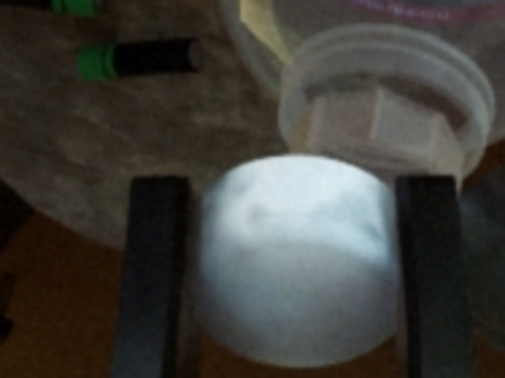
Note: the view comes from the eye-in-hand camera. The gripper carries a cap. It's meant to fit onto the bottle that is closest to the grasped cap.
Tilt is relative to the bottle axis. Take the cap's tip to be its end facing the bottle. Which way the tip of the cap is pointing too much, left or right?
It points too much to the left.
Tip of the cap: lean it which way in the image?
Right
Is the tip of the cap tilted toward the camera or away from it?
away
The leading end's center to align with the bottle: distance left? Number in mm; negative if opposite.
-7.4
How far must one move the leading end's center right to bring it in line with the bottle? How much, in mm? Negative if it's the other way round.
7.4
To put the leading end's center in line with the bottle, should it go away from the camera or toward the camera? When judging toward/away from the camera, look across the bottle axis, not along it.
toward
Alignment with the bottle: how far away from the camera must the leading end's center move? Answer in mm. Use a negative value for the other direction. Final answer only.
-3.0
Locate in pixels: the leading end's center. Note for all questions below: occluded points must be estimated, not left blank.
x=298, y=232
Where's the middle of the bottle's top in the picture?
x=368, y=192
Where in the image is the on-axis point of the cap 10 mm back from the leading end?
x=296, y=299
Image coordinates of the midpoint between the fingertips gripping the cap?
x=298, y=216
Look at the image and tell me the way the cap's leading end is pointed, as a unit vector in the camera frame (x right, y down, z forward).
[0.04, -0.62, 0.78]
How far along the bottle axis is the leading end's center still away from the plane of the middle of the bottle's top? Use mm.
5.9 mm
